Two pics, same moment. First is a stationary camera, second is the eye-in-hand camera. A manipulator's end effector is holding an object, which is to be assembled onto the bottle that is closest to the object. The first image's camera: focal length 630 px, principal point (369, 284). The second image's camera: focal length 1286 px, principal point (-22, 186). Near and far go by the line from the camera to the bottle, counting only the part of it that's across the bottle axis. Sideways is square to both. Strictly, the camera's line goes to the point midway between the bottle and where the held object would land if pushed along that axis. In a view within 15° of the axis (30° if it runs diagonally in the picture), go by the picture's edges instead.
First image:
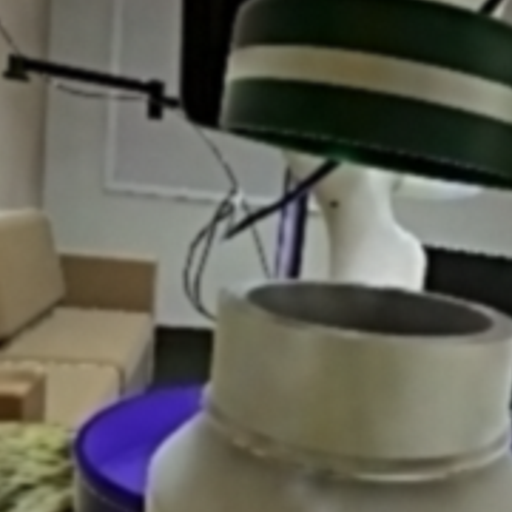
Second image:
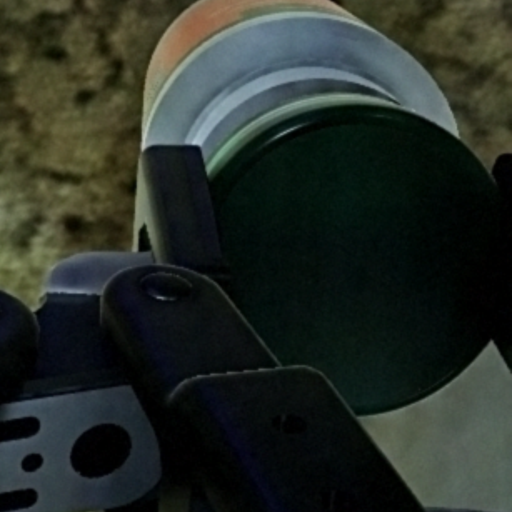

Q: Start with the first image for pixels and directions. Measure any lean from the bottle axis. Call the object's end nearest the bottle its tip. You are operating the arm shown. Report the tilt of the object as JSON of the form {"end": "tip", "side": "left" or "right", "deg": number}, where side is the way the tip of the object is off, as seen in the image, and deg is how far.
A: {"end": "tip", "side": "left", "deg": 4}
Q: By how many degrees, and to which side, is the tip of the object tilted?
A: 4° to the left
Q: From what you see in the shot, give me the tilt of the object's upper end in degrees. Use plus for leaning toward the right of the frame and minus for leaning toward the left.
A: 4°
